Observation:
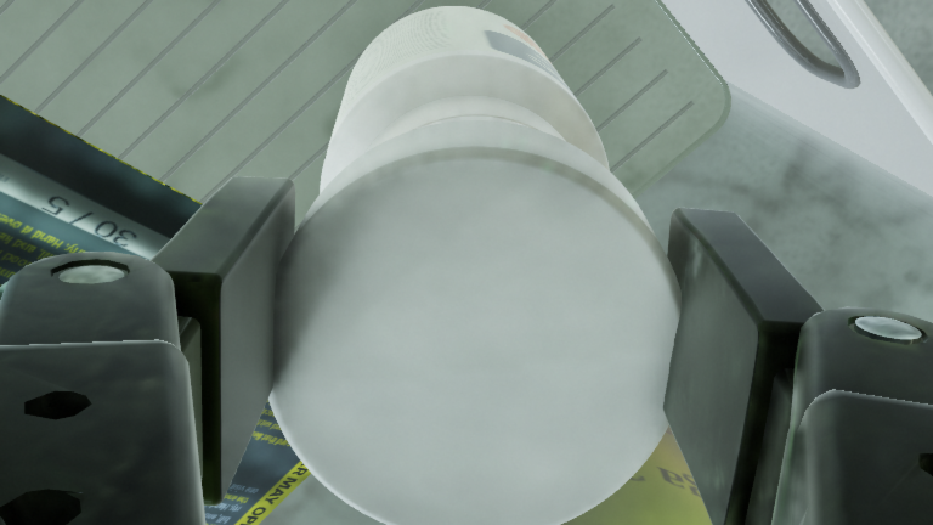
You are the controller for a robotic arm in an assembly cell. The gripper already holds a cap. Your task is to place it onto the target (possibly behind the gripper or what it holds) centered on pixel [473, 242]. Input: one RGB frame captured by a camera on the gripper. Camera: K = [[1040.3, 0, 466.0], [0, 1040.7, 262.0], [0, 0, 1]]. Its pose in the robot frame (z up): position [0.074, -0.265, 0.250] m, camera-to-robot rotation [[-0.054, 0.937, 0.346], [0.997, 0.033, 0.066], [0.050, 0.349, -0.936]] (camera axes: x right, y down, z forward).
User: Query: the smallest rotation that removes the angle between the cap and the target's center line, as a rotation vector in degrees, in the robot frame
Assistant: [-4, 2, 0]
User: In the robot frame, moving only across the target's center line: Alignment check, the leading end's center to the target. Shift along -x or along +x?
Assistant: +x
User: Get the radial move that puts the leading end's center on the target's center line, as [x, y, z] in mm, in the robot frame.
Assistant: [4.0, 2.2, 0.0]
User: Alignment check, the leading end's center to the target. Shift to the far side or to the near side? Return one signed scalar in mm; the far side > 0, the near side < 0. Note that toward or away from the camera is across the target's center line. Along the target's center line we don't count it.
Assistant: 4.4
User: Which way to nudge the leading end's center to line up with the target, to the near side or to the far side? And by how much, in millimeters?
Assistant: 4.4 mm to the far side
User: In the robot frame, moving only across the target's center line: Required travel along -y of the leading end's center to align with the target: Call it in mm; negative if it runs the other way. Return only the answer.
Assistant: -2.2
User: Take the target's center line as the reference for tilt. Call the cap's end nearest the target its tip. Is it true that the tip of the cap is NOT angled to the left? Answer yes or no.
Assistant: yes
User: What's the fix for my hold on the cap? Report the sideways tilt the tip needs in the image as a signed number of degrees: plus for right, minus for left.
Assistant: -3°
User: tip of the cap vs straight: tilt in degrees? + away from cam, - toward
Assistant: +2°
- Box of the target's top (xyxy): [343, 115, 603, 360]
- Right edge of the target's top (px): [603, 222]
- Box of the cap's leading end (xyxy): [283, 120, 664, 476]
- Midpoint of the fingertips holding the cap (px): [477, 269]
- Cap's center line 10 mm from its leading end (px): [473, 340]
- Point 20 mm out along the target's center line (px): [481, 290]
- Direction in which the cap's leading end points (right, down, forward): [0.01, -0.32, 0.95]
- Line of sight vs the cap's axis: 21 degrees
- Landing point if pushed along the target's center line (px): [460, 218]
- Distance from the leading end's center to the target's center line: 4.6 mm
